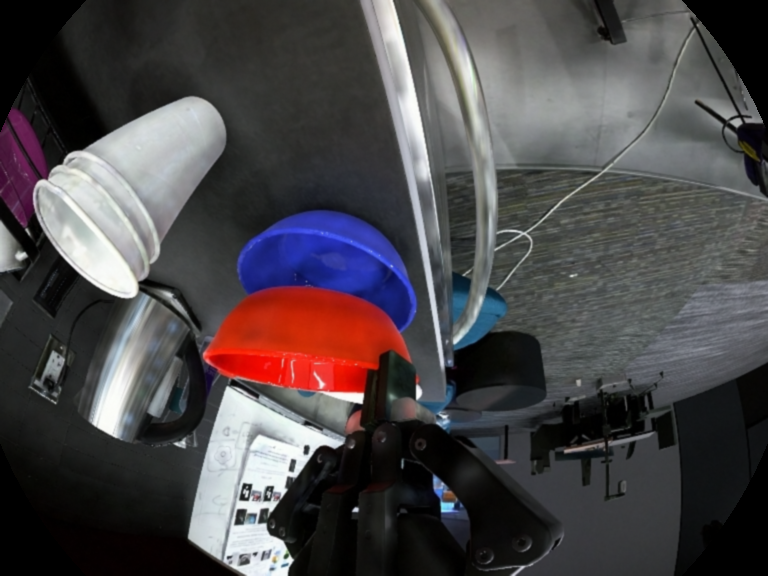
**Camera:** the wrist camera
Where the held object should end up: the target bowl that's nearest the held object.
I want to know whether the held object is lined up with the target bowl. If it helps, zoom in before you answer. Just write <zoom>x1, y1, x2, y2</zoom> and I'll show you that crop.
<zoom>180, 100, 520, 440</zoom>
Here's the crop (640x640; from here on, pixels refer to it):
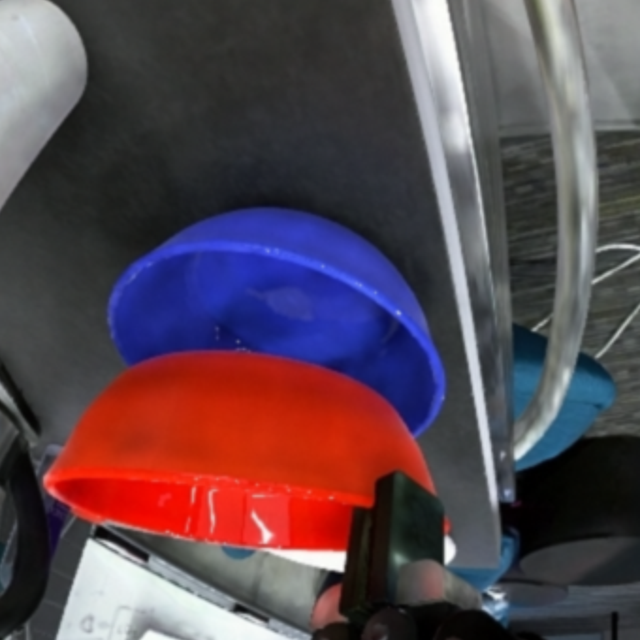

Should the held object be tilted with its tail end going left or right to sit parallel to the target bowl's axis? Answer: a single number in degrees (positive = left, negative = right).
10

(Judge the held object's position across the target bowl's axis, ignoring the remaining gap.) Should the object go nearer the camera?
No

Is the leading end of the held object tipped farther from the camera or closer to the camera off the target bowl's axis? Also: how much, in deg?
Closer, 7°

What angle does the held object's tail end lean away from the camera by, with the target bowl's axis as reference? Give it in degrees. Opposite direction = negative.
7
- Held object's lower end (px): (256, 409)
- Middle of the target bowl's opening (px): (267, 377)
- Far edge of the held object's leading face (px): (243, 445)
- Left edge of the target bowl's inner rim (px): (113, 325)
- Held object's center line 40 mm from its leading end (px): (245, 515)
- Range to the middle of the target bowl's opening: 21.7 cm
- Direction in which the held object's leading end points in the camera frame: [0.02, -0.89, 0.45]
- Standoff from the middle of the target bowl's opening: 18.6 mm
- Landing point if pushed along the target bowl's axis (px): (268, 369)
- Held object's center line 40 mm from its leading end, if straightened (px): (227, 508)
